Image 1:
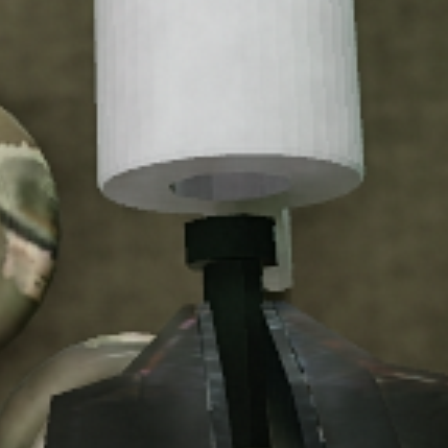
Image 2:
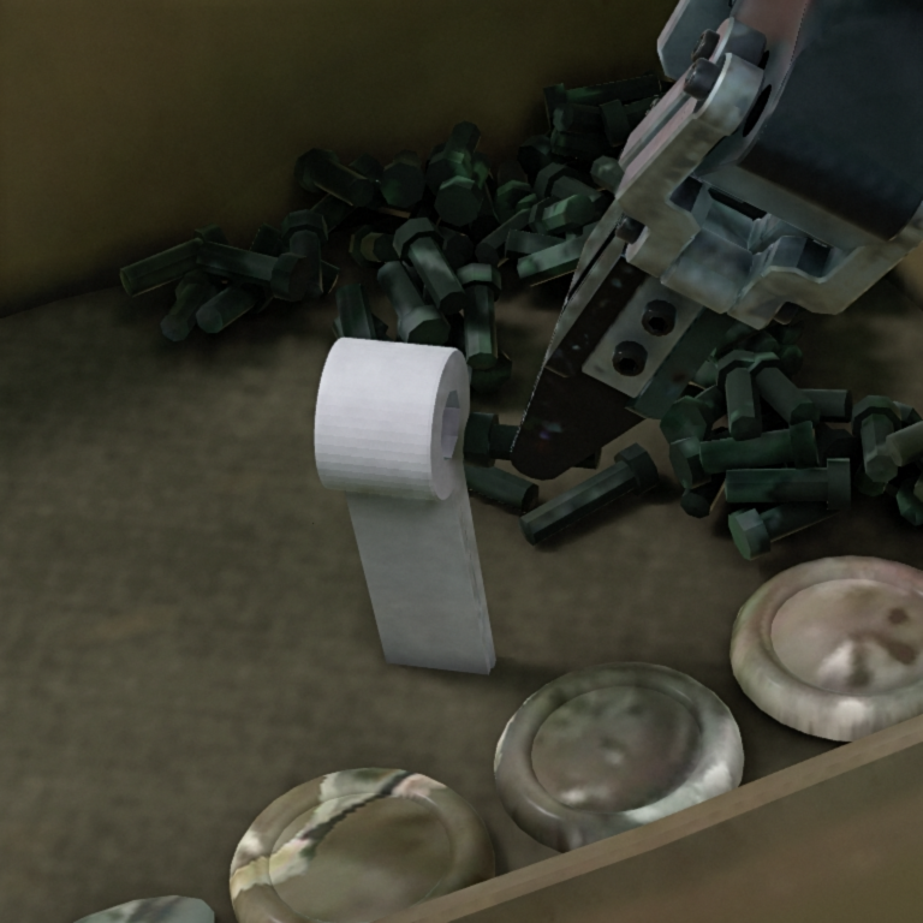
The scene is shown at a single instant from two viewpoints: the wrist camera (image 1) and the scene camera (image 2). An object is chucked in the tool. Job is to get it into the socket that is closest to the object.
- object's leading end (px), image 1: (230, 223)
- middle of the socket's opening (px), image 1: (230, 186)
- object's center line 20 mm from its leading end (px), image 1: (241, 435)
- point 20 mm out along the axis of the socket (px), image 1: (239, 400)
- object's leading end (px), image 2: (469, 438)
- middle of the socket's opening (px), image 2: (450, 424)
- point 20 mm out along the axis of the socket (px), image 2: (570, 437)
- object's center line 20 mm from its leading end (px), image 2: (589, 450)
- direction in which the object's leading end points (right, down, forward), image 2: [-0.97, -0.10, 0.22]
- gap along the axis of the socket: 3.0 mm
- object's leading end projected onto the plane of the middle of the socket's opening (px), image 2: (451, 436)
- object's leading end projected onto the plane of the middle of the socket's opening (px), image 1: (229, 193)

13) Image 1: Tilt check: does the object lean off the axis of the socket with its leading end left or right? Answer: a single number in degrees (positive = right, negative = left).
-1

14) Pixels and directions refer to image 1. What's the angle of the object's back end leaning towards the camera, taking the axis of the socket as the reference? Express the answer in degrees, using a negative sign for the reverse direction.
0

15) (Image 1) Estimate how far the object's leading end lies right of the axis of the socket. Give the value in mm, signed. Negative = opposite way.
-0.2

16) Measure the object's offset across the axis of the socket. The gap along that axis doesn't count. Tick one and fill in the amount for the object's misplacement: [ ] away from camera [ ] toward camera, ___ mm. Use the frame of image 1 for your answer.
Away from camera, 2.6 mm

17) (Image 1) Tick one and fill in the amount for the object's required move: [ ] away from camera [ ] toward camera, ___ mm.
Toward camera, 2.6 mm

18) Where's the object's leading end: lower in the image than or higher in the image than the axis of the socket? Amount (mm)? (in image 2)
lower, 1.9 mm
